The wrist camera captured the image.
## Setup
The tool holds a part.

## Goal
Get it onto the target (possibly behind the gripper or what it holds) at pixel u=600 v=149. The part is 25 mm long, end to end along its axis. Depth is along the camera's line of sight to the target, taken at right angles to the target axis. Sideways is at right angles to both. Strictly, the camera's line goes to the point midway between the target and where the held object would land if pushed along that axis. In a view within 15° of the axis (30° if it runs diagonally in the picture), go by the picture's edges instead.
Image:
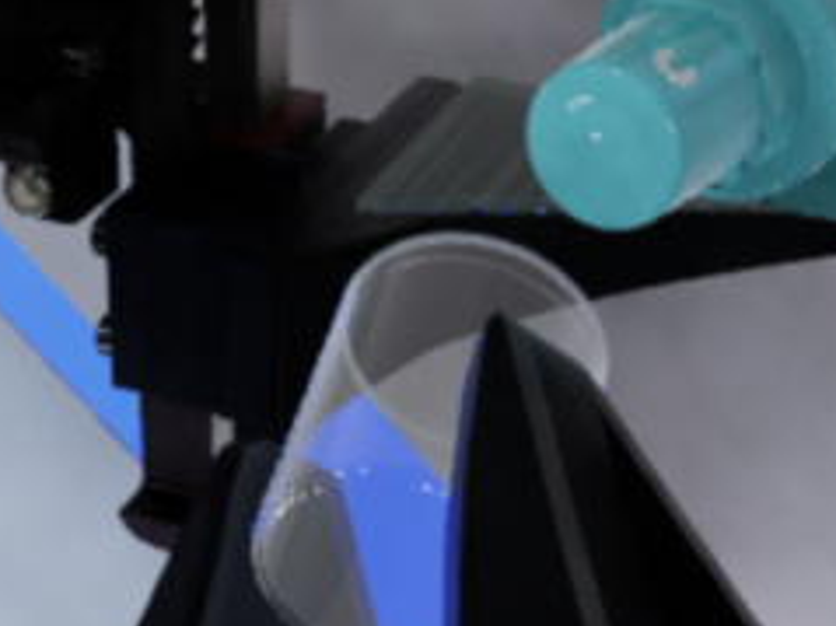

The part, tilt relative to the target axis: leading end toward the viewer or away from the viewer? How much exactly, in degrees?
away, 7 degrees
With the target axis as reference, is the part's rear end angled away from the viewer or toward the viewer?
toward
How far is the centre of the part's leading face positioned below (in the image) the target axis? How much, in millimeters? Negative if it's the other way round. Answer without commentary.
6.5
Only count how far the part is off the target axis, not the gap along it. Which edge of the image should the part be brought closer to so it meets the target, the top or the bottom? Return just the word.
top
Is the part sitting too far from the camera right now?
Yes
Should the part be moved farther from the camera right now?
No
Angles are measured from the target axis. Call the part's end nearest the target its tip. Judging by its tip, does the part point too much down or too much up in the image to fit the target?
up
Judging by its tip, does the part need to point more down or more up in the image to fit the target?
down
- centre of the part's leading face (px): (472, 345)
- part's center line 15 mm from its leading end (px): (427, 478)
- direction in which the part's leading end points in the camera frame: [0.16, -0.62, 0.77]
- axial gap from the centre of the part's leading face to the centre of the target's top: 20.6 mm
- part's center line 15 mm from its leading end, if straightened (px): (359, 432)
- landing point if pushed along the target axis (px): (600, 246)
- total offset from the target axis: 8.7 mm
